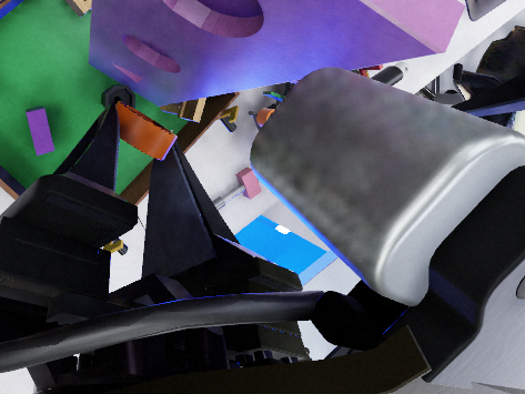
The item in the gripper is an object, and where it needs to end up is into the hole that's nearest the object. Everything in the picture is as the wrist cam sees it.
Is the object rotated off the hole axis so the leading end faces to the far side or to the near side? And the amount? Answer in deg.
near side, 8.7°

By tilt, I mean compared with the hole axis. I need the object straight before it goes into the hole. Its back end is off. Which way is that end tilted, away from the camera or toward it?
Away from the camera.

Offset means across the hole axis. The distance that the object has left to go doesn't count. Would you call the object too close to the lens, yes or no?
Yes

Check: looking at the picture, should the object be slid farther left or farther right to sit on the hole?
Farther left

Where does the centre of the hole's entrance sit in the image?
(150, 54)

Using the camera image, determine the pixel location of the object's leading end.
(147, 118)

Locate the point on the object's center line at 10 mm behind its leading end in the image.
(137, 136)

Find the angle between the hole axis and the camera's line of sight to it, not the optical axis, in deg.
74.4°

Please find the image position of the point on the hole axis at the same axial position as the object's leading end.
(120, 104)

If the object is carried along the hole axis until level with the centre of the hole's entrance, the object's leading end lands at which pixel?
(178, 65)
